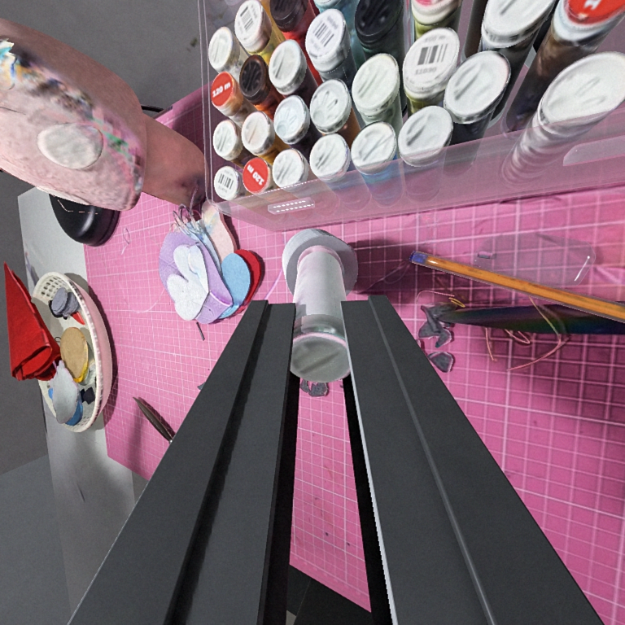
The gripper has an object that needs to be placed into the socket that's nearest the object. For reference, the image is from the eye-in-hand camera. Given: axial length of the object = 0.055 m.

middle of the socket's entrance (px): (322, 274)
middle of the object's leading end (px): (319, 266)
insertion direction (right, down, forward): [-0.17, -0.45, 0.88]
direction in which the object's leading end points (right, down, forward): [0.03, -0.57, 0.82]
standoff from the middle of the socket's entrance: 5 mm
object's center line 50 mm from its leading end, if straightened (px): (358, 318)
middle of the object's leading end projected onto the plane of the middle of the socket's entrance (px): (317, 263)
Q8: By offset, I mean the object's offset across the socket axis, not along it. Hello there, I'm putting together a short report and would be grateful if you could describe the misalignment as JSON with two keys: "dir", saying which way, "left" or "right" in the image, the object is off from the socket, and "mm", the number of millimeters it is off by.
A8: {"dir": "left", "mm": 3}
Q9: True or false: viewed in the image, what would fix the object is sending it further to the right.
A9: True
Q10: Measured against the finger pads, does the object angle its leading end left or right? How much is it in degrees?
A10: right, 2°
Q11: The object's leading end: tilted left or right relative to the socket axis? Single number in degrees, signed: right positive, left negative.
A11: 12
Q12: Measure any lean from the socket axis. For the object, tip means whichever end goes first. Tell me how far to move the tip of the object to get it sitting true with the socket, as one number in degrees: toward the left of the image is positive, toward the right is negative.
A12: 12°
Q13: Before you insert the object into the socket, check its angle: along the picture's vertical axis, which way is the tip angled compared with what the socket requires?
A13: Up
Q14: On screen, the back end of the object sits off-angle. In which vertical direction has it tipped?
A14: Down
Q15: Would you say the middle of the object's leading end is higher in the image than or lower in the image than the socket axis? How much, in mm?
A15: higher, 6 mm
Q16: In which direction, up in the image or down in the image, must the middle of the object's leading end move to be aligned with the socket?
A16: down
